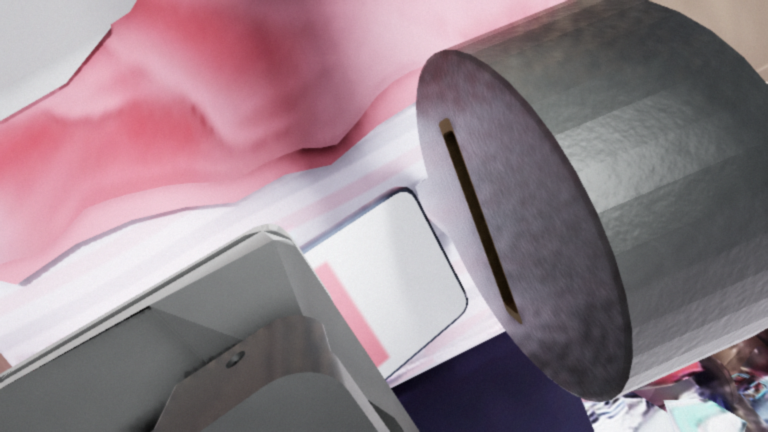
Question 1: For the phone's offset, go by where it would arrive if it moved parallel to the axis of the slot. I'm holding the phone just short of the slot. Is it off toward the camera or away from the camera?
It's off away from the camera.
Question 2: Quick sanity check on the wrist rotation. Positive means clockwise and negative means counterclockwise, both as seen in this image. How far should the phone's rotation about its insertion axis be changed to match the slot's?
-7°
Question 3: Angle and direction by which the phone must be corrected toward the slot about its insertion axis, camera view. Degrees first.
7° counterclockwise
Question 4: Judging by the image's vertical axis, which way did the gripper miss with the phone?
Down
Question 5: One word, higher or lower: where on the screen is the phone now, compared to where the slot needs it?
lower
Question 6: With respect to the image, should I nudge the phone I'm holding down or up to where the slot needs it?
up
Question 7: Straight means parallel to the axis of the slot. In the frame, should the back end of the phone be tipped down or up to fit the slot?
up
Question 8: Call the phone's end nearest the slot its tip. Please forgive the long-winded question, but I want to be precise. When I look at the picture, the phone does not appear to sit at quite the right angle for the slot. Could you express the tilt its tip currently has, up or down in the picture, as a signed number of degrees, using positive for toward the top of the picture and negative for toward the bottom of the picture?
+13°
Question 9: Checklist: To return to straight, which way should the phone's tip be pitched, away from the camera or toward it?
The tip should be pitched 12° toward the camera.
